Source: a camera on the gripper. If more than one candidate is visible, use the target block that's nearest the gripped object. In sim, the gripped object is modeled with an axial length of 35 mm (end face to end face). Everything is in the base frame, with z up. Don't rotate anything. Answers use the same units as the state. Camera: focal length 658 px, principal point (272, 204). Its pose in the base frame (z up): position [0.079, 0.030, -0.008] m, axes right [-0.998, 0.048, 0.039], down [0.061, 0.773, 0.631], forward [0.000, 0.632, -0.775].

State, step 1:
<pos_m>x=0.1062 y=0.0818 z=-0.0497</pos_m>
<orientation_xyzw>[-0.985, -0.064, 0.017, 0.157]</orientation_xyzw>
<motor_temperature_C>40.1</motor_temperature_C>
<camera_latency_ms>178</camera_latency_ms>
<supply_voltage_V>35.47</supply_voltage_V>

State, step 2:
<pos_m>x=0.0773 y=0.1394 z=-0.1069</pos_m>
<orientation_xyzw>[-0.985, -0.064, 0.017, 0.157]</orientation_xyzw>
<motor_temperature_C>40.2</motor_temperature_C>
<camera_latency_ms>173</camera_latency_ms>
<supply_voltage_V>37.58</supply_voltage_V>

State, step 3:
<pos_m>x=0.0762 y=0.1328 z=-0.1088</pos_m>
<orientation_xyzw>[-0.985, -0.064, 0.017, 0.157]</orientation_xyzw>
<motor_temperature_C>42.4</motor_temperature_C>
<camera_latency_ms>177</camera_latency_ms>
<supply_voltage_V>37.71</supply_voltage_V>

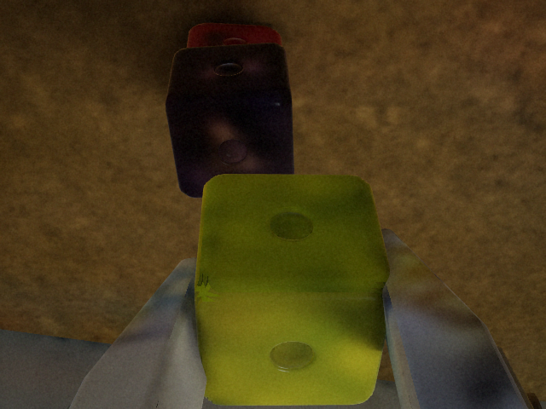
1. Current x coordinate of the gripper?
0.0762 m
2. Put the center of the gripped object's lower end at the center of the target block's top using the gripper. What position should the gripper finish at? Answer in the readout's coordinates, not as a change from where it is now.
x=0.0891 y=0.1417 z=-0.1545
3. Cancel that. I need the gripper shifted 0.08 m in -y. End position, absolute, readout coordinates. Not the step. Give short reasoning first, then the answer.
Now at x=0.0762 y=0.1328 z=-0.1088
Move by x=0.0000 y=-0.0800 z=0.0000
x: 0.0762 + 0.0000 = 0.0762
y: 0.1328 - 0.0800 = 0.0528
z: -0.1088 + 0.0000 = -0.1088
Answer: x=0.0762 y=0.0528 z=-0.1088
